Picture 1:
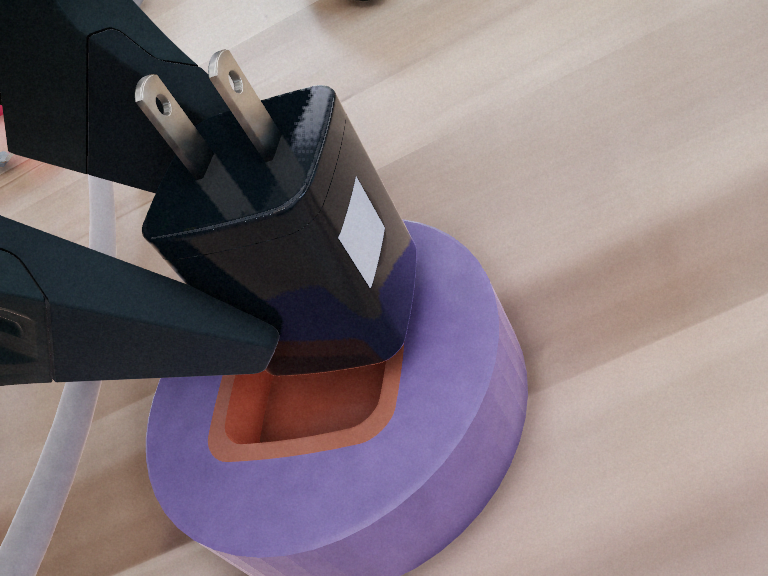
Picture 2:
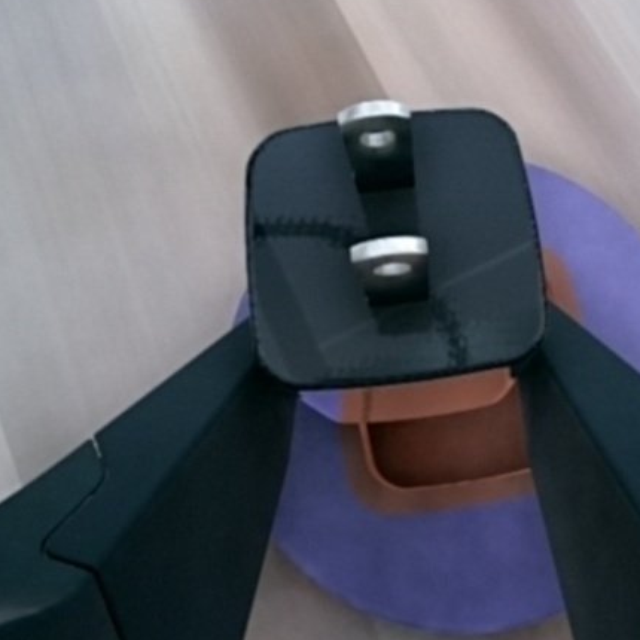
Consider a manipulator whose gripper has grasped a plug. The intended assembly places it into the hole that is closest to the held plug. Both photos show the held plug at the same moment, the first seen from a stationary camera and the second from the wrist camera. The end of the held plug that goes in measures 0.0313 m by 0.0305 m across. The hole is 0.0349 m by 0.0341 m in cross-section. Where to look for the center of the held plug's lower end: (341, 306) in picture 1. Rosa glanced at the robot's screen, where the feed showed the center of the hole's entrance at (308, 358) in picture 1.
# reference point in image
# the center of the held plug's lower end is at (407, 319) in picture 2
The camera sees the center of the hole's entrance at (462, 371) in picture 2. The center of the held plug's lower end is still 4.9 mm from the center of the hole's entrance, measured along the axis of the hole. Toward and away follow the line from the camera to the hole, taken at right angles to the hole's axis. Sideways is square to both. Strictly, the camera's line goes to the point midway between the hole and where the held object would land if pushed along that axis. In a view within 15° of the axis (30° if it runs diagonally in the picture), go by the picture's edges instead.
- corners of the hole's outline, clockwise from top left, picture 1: (254, 306), (395, 274), (379, 426), (215, 449)
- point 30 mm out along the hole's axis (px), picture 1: (222, 259)
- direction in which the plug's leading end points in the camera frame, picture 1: [0.38, 0.63, 0.68]
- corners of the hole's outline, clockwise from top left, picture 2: (340, 286), (547, 253), (591, 461), (368, 500)
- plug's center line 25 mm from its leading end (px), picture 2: (398, 274)
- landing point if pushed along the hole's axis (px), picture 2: (408, 325)
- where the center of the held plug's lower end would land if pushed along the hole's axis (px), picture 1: (353, 321)

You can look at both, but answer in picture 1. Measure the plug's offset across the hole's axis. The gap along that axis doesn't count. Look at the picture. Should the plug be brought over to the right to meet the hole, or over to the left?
left

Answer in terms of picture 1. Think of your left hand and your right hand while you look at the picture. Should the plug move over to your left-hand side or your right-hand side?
It should move over to the left-hand side.

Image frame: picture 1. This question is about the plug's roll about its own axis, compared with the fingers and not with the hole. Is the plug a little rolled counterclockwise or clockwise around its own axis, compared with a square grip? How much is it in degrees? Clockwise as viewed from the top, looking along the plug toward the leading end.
5° counterclockwise

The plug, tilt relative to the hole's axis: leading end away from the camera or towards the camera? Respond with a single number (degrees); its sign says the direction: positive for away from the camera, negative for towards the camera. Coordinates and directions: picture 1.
1

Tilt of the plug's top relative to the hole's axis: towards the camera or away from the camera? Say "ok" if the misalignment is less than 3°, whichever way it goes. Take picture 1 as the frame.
ok

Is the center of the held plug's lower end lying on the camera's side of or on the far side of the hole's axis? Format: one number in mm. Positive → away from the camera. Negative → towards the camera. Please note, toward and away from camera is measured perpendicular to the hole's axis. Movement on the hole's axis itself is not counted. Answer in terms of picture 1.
1

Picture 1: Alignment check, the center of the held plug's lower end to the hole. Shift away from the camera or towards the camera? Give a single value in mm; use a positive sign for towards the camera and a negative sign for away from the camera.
1

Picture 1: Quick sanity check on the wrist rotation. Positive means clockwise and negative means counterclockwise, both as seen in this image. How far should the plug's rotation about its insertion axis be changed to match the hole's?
-2°

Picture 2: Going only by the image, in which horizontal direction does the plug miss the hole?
Leftward

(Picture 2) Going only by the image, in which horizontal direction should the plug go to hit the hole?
Rightward
